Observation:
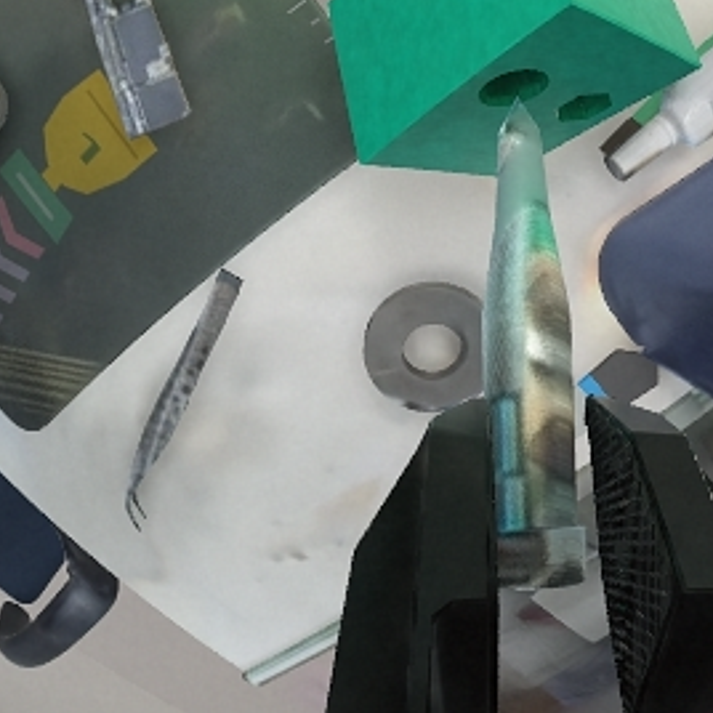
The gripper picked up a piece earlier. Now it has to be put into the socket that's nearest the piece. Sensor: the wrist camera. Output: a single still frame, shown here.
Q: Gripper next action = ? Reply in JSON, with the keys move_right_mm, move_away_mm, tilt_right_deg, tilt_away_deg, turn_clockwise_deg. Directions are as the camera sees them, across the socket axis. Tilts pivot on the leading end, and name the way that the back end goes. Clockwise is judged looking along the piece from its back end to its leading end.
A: {"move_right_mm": -0.2, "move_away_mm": 1.9, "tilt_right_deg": 11, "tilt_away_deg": 10, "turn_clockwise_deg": 0}
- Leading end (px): (517, 96)
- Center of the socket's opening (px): (513, 88)
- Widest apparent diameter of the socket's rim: 73 px
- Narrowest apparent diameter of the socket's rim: 33 px
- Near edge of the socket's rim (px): (508, 72)
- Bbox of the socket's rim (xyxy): [478, 69, 548, 106]
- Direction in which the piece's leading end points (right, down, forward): [-0.01, -0.98, 0.22]
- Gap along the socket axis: 2.9 mm
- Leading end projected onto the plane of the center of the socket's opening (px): (513, 84)
